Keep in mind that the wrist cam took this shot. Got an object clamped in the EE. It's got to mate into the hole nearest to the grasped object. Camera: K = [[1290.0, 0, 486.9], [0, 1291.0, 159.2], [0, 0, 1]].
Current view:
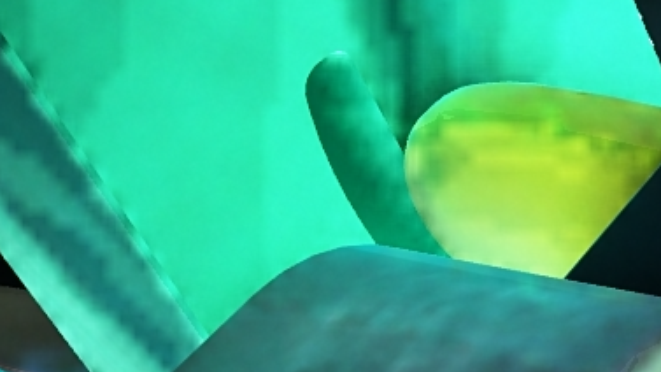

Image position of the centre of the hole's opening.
[382, 188]

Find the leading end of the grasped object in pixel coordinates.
[436, 200]

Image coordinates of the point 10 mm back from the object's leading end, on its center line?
[516, 212]

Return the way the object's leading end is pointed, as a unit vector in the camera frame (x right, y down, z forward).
[-0.62, -0.07, 0.78]

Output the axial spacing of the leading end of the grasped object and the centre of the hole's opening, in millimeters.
1.0 mm

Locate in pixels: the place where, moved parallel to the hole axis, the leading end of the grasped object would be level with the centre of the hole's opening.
[429, 199]

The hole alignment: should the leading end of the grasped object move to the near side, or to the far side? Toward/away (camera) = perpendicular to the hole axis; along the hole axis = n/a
Near side

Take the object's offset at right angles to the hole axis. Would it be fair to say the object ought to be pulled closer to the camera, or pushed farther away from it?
pulled

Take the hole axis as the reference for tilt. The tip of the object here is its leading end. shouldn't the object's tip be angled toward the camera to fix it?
yes

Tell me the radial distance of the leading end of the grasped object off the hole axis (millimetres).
4.8 mm
